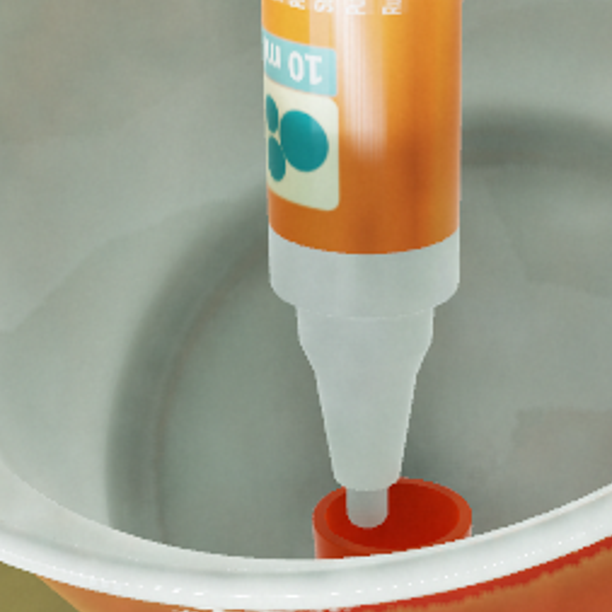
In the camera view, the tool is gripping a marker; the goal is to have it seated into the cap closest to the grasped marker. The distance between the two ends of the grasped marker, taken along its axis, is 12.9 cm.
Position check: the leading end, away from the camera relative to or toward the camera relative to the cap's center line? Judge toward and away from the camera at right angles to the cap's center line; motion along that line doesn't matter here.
Toward
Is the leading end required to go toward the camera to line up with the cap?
No
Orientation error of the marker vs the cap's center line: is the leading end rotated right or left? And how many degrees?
Left, 0.1°
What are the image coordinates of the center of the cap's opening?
[392, 515]
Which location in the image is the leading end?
[367, 522]
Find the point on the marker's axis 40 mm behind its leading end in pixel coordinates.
[363, 113]
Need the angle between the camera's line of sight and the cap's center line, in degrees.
60.6°
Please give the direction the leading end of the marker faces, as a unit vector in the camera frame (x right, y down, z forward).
[-0.06, 0.89, 0.46]
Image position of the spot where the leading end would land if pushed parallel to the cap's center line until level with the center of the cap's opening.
[367, 523]
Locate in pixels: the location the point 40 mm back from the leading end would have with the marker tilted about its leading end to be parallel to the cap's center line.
[362, 113]
